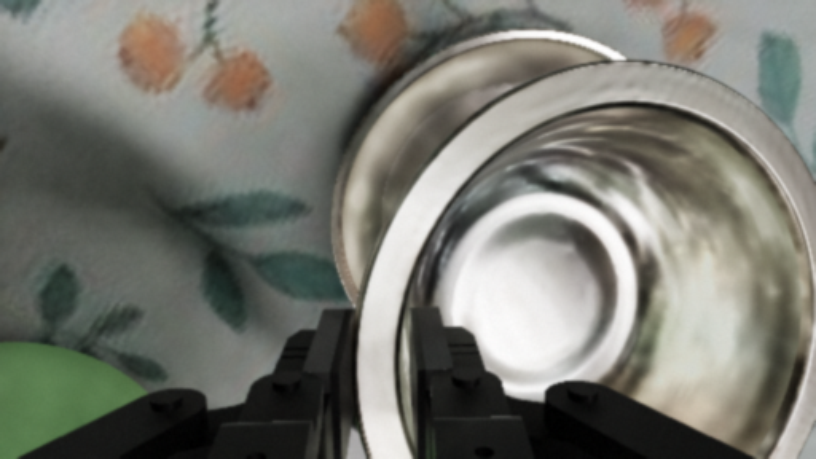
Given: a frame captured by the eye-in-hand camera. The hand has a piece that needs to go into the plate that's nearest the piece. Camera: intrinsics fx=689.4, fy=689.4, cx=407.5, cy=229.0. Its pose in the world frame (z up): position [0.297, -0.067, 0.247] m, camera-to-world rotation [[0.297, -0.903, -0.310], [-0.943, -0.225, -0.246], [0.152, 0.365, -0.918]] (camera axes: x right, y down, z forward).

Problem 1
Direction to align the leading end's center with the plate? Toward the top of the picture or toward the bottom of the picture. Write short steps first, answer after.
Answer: Leading end at (536, 302), plate at (517, 221)
Gap along the axis ≈ 54.1 mm
Pushed straight in, it lands at (490, 235)
Its miss has a component of 13.1 px toward the bottom of the picture
Scale that way ≈ 2.49 px/mm
Offset = 13.1 / 2.49 = 5.3 mm
Answer: Up
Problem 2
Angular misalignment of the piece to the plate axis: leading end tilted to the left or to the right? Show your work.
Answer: Leading end at (536, 302)
30 mm back along its center line: (590, 327)
If it were straight, that would be at (573, 355)
The difference has a component of 16.0 px to the right
At about 3.66 px/mm, that's 16.0 / 3.66 = 4.4 mm
Its tail end leans asin(4.4 / 30) = 8° that way, so its leading end points to the left
Answer: Left
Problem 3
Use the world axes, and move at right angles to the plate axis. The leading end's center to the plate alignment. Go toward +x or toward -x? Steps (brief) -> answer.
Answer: Move to the right ≈ 10.1 mm, along [0.30, -0.95, 0.00]
Move toward the bottom of the picture ≈ -5.2 mm, along [-0.95, -0.30, 0.00]
x: 10.1 × 0.3 + -5.2 × -0.95 = 8.0 mm
Answer: +x
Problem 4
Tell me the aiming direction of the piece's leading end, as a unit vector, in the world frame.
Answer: [-0.27, 0.07, -0.96]
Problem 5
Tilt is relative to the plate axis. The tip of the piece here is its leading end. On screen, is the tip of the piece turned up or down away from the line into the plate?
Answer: down
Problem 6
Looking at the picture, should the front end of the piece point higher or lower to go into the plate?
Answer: higher
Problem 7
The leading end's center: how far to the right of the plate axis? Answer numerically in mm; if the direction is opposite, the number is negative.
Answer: -10.1
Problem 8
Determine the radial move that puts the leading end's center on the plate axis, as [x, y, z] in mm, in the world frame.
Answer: [8.0, -8.1, 0.0]
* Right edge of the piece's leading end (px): (637, 290)
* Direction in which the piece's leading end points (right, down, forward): [-0.29, -0.12, 0.95]
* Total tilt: 16°
